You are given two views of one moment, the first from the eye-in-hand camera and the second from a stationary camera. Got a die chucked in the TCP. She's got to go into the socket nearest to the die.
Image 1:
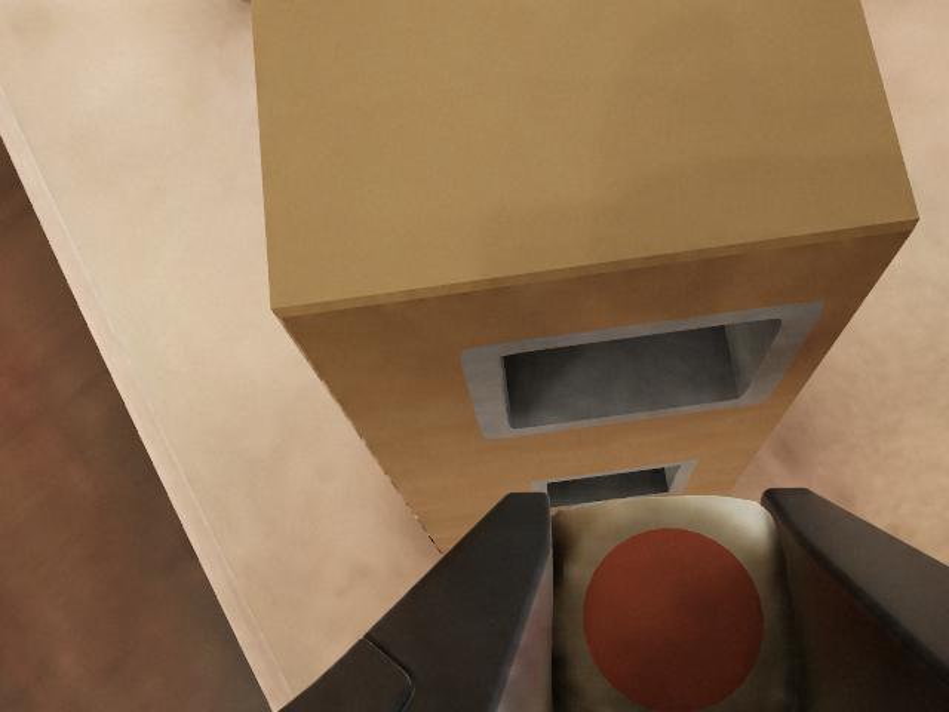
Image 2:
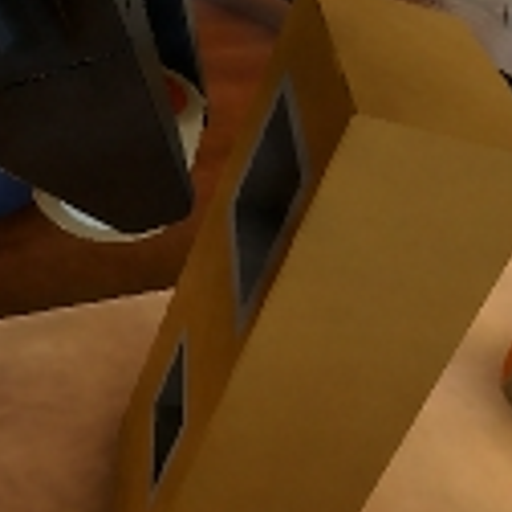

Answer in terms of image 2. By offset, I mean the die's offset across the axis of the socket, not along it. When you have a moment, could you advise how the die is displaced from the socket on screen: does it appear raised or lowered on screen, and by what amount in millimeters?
Raised, 2 mm
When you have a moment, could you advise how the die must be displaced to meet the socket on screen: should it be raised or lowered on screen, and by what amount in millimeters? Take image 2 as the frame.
Lowered, 2 mm
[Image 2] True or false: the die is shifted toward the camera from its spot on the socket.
True
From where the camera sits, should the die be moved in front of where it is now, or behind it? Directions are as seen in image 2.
behind
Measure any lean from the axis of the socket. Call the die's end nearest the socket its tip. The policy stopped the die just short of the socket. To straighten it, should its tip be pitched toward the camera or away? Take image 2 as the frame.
Its tip should be pitched away from the camera.
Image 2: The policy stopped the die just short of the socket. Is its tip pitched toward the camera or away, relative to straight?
Its tip is pitched toward the camera.
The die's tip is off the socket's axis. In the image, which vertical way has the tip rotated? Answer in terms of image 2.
Down
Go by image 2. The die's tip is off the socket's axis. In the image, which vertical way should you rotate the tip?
Up
